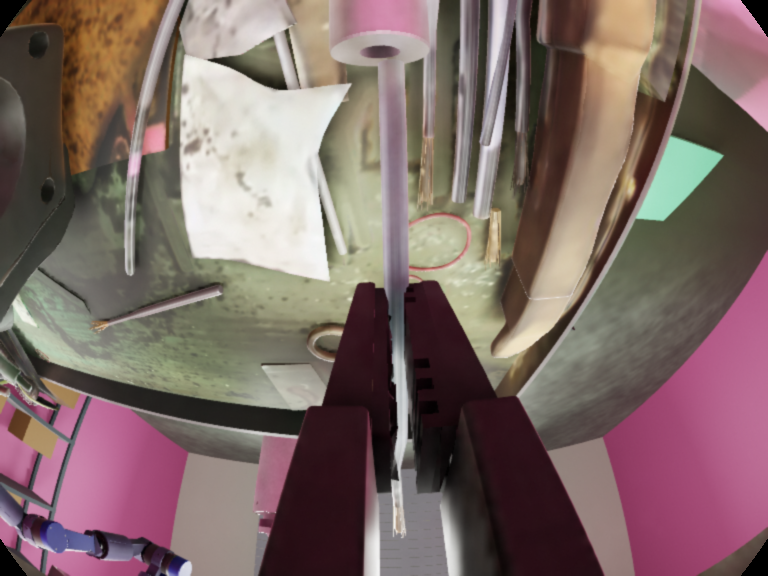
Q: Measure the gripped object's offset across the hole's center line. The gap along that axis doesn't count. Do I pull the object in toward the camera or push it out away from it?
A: Pull it in toward the camera, 1.6 mm.
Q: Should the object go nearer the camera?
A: Yes
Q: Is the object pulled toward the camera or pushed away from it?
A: pushed
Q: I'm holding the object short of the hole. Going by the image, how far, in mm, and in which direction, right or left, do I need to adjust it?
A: 1.9 mm, left
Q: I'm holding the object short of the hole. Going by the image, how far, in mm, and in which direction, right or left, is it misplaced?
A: 1.9 mm, right
